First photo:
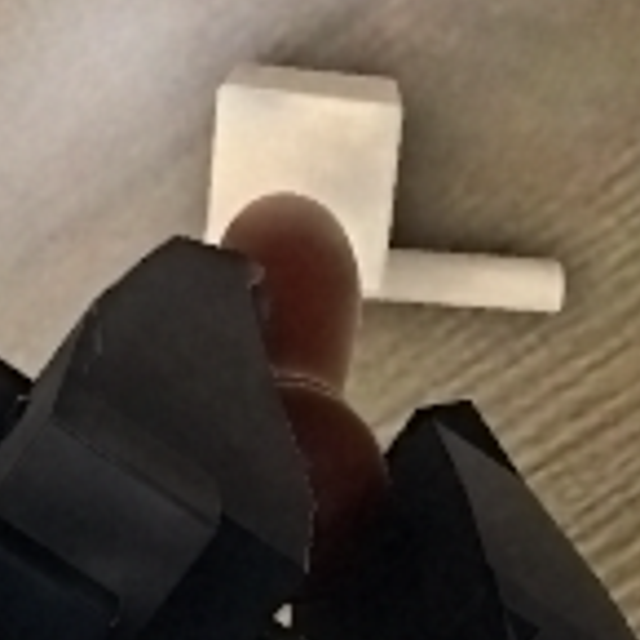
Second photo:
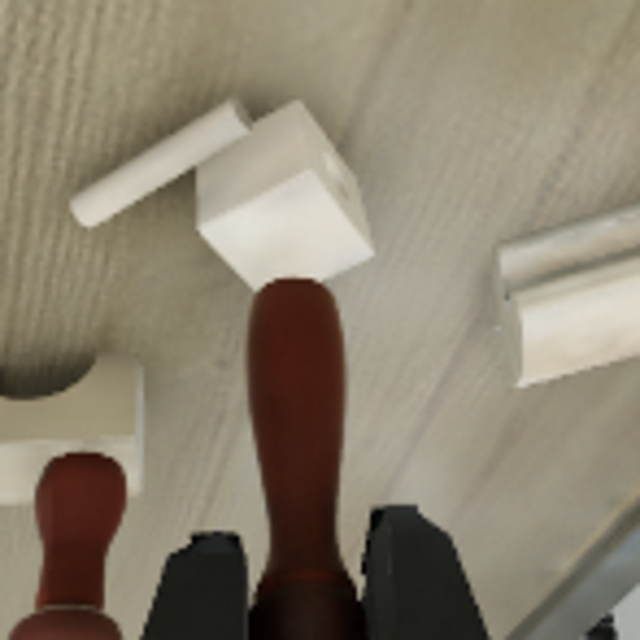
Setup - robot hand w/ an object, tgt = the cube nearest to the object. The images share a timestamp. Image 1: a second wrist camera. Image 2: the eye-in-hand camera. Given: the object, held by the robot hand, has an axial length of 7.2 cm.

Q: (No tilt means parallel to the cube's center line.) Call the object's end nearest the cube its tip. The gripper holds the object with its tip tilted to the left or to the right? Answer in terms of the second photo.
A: The tip is tilted to the right.
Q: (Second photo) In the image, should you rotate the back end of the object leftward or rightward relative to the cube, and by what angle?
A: Rightward, 3°
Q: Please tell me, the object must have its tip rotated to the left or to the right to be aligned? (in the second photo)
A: To the left.
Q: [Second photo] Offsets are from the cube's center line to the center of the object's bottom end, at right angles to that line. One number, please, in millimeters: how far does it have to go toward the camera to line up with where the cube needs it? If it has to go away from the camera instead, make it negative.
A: -3.2 mm
